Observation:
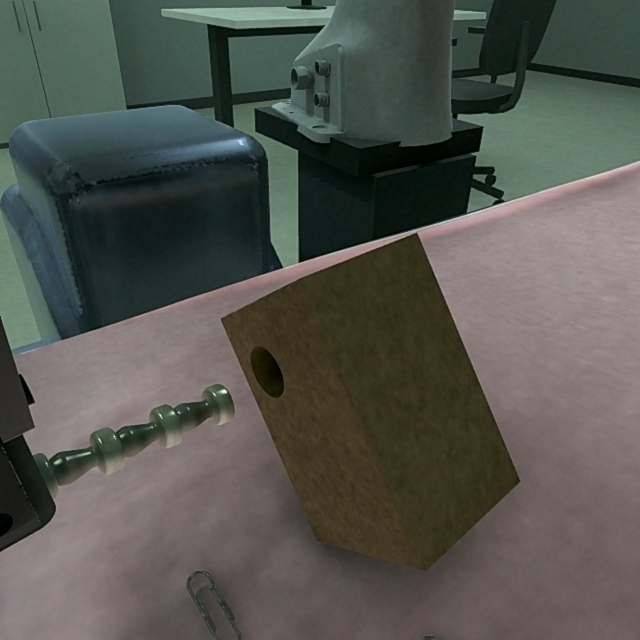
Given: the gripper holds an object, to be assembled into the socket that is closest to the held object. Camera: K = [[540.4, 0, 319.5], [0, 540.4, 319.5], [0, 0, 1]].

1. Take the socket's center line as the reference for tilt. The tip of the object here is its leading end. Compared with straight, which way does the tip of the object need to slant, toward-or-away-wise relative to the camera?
Toward the camera

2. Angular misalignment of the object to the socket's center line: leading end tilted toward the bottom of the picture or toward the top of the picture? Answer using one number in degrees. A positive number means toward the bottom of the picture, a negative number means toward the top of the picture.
4

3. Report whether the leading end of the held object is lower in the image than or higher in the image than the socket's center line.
Lower

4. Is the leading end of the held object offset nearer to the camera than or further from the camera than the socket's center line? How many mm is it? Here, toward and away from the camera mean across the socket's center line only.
Further, 1.2 mm

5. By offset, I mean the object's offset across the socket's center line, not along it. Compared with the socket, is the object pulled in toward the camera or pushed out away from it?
Pushed out

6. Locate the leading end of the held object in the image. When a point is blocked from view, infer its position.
[225, 401]

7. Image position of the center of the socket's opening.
[266, 372]

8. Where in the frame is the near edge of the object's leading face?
[233, 397]

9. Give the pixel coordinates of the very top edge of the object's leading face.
[218, 383]

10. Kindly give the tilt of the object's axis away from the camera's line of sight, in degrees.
65°

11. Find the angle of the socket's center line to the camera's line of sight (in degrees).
63°

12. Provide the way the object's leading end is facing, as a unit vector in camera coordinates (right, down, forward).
[0.75, -0.26, 0.60]

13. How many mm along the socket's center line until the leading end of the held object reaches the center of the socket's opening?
15.7 mm

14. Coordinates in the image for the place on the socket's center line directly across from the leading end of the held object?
[223, 393]

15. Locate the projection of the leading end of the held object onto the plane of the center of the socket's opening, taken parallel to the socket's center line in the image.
[268, 379]
